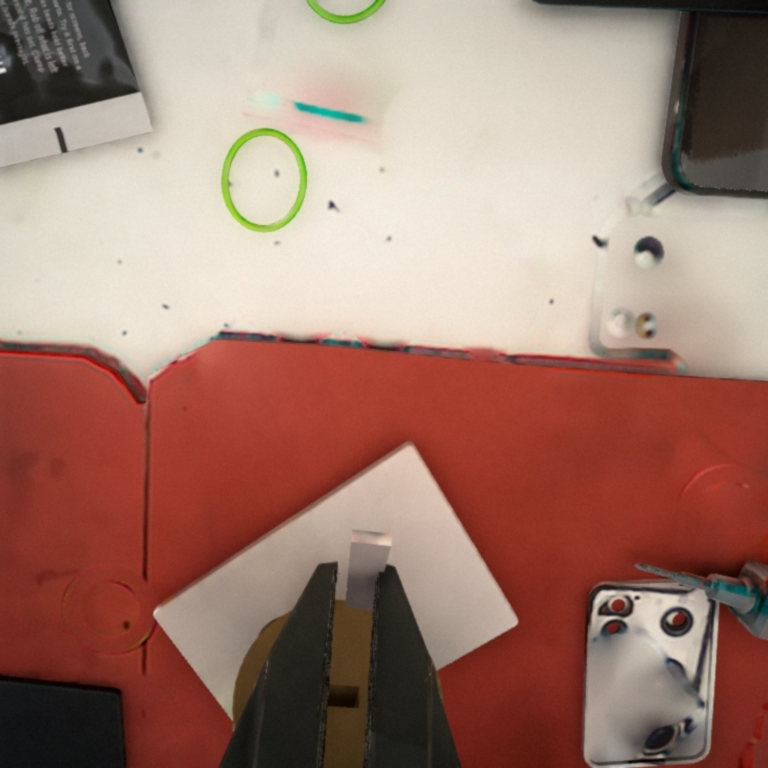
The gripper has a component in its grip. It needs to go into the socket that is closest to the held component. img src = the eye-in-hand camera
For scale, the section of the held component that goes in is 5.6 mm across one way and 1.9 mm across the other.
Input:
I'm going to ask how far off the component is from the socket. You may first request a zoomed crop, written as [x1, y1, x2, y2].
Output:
[130, 448, 450, 768]
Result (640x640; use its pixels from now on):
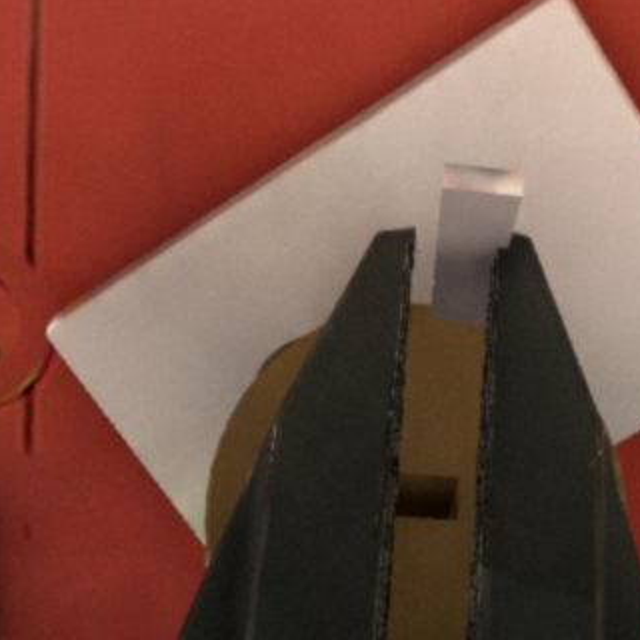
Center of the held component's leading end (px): (461, 315)
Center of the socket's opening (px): (420, 495)
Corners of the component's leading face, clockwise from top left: (436, 302), (487, 306), (485, 327), (435, 323)
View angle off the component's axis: 18°
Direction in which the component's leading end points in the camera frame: [-0.09, 0.58, 0.81]

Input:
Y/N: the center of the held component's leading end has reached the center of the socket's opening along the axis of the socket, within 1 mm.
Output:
No
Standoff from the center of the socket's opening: 32.4 mm
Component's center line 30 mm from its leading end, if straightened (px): (504, 128)
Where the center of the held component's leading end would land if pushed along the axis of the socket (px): (428, 457)

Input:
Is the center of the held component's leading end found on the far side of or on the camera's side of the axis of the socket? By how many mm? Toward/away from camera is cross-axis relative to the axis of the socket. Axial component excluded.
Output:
Far side, 4.1 mm

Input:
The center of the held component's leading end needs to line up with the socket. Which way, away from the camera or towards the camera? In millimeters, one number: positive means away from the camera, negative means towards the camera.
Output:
-4.1

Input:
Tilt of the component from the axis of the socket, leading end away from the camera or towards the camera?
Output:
Away
